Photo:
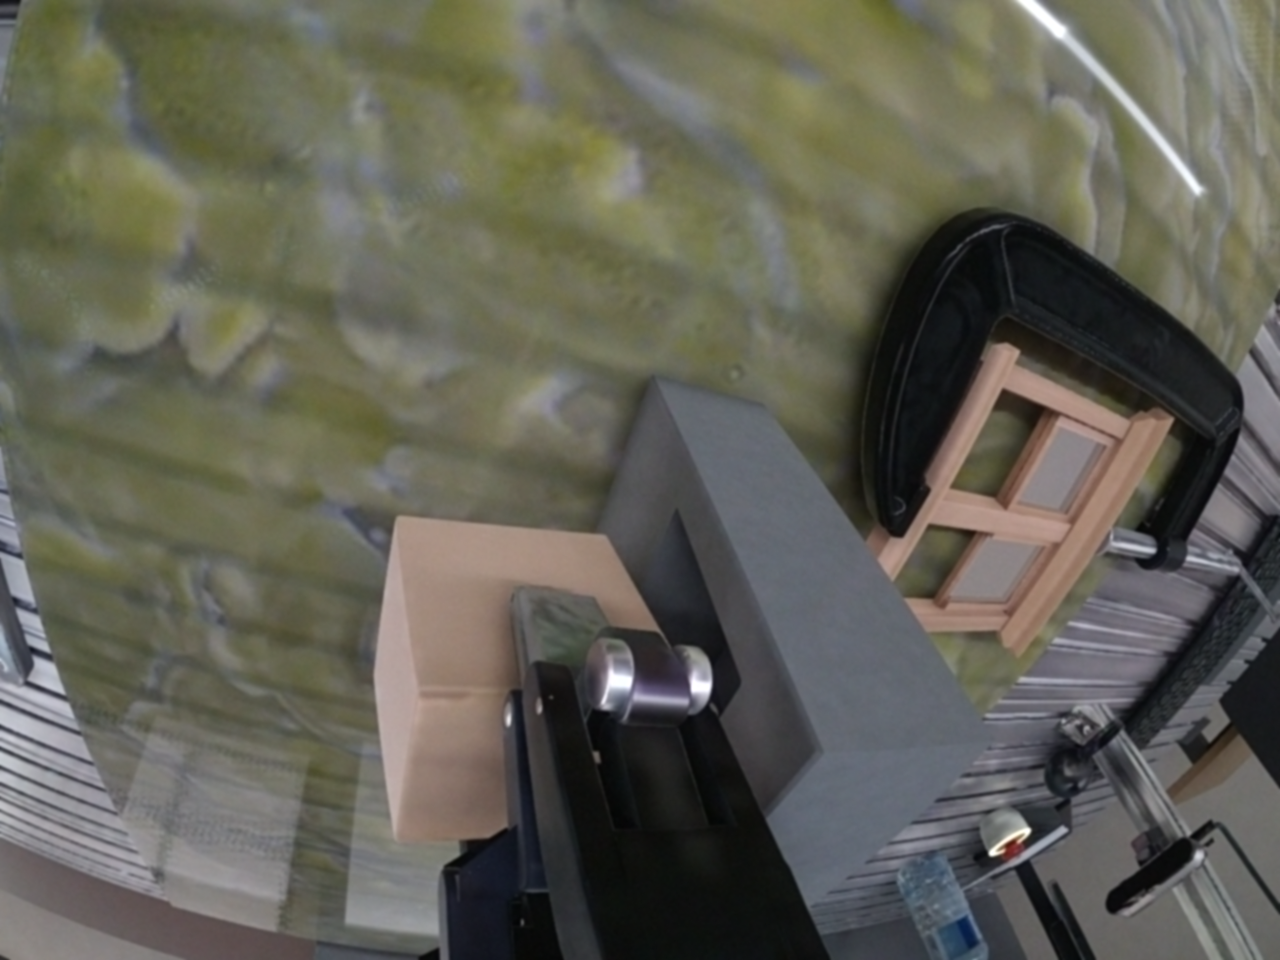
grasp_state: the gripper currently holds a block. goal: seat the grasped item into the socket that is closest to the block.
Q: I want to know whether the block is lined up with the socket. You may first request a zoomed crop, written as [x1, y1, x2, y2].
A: [230, 360, 830, 960]
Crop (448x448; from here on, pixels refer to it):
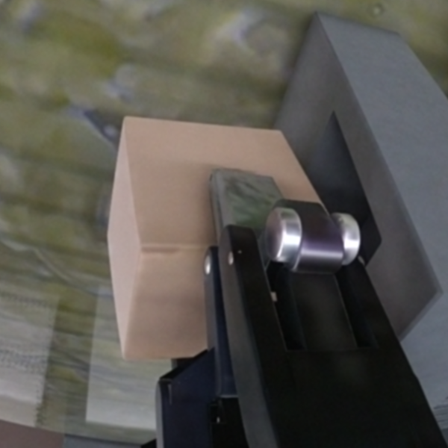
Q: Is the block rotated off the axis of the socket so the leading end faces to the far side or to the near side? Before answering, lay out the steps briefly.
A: If it were straight, the block would be seen about 72° from end-on
It's seen about 63° from end-on
Its back end leans 72 - 63 = 9° to the near side, so its leading end points to the far side
Answer: far side
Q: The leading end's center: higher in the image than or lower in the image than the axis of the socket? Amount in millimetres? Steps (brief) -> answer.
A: Leading end at (282, 239), socket at (320, 232)
Gap along the axis ≈ 7.2 mm
Pushed straight in, it lands at (300, 241)
Its miss has a component of 11.0 px toward the bottom of the picture
Scale that way ≈ 2.71 px/mm
Offset = 11.0 / 2.71 = 4.1 mm
Answer: 4.1 mm lower
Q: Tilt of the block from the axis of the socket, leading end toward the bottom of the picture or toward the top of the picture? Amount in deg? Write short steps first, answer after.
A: Leading end at (282, 239)
50 mm back along its center line: (150, 240)
If it were straight, that would be at (149, 222)
The difference has a component of 16.5 px toward the bottom of the picture
At about 2.84 px/mm, that's 16.5 / 2.84 = 5.8 mm
Its back end leans asin(5.8 / 50) = 7° that way, so its leading end points toward the top of the picture
Answer: 7° up
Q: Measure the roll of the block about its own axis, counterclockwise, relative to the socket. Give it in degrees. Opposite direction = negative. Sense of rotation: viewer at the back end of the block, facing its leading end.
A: 4
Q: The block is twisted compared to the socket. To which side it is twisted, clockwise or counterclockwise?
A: Counterclockwise
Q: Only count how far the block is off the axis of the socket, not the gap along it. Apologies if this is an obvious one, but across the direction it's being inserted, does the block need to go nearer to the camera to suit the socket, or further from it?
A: nearer
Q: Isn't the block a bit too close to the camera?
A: No
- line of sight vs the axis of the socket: 68°
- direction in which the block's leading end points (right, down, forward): [0.87, 0.11, 0.48]
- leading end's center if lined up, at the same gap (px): (301, 230)
